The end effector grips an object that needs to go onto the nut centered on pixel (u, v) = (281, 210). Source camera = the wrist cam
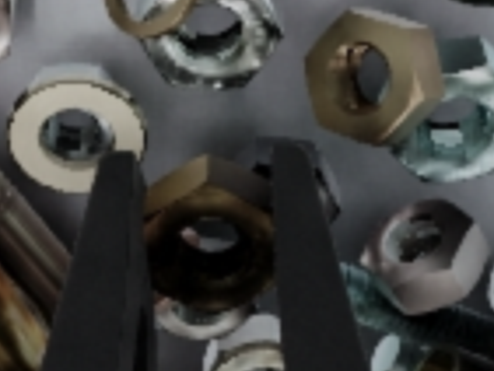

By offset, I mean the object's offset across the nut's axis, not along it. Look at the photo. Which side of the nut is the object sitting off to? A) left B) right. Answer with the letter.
A
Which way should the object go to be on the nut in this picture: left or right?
right
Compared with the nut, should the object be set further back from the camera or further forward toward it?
Further back
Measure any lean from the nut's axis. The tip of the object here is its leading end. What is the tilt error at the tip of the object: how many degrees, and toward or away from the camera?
9° away from the camera
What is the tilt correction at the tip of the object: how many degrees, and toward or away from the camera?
9° toward the camera
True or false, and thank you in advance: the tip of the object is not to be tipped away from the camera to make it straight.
True
